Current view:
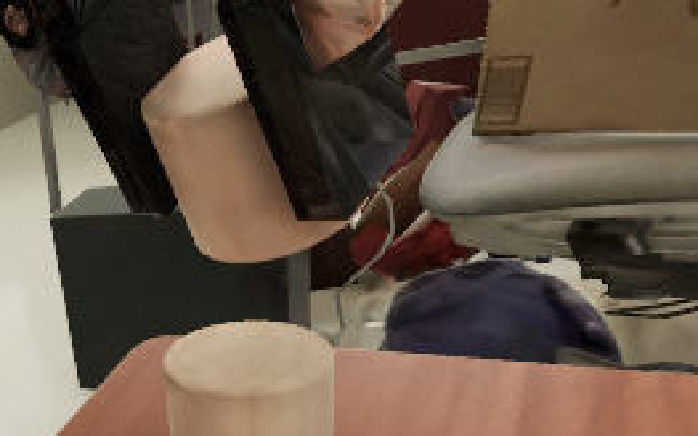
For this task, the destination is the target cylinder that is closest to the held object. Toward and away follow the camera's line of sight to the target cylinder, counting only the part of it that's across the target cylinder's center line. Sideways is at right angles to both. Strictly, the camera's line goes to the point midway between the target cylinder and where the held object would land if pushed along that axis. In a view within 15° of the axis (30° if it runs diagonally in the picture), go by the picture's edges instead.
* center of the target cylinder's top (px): (244, 353)
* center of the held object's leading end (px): (277, 211)
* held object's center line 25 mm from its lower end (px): (233, 88)
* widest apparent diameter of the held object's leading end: 185 px
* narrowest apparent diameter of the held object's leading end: 86 px
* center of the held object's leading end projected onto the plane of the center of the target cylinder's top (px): (281, 326)
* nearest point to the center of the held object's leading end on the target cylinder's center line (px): (237, 235)
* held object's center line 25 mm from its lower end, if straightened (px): (272, 65)
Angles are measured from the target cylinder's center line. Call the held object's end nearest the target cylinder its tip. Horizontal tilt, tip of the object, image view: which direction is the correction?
Left
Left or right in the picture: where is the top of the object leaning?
Left
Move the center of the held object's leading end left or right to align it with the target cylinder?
left
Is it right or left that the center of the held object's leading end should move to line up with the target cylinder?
left
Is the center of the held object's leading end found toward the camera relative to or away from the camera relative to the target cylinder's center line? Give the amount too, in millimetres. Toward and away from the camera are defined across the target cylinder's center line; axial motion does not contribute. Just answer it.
away, 10.4 mm
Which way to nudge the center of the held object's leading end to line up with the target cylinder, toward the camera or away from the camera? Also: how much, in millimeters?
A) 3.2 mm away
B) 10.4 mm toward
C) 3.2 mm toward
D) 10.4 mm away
B
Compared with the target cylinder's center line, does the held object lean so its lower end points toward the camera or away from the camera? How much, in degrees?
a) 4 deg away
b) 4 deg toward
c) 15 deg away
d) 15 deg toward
c
